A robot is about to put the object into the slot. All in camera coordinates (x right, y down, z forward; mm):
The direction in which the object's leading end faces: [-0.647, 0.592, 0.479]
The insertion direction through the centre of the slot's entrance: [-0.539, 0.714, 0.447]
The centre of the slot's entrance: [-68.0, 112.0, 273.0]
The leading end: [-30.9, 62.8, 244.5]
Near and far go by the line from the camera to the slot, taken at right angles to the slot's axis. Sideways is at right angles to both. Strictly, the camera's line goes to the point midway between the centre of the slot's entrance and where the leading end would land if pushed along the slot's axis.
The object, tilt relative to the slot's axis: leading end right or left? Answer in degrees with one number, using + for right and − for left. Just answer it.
-9

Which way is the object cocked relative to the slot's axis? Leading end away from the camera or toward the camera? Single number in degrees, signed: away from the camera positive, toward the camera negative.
2

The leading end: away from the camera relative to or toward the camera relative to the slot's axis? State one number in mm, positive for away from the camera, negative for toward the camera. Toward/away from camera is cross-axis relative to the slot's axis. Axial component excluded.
2.0
